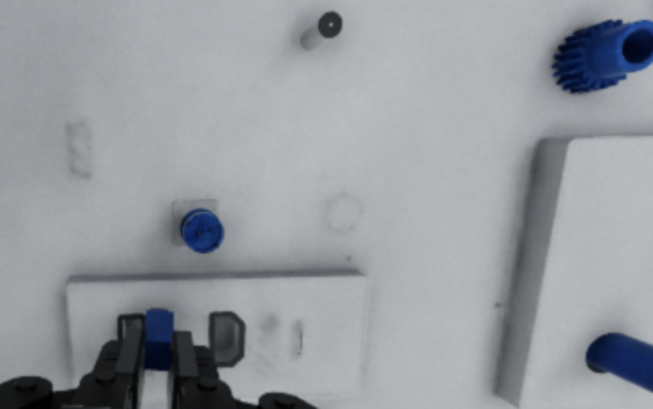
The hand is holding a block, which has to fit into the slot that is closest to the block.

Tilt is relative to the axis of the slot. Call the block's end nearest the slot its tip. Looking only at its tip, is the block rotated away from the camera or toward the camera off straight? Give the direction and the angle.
Away from the camera, 3°
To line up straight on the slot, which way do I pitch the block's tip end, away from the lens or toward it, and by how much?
Toward the lens, 3°
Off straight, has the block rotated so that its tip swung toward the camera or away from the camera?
Away from the camera
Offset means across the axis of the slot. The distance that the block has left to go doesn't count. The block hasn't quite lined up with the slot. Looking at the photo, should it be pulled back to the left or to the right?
It should be pulled back to the left.
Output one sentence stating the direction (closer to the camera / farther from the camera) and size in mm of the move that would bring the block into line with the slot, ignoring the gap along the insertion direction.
Move it 7.7 mm farther from the camera.
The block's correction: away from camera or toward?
Away from the camera.
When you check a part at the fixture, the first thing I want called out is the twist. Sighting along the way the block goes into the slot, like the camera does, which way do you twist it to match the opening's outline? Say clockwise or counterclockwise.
counterclockwise
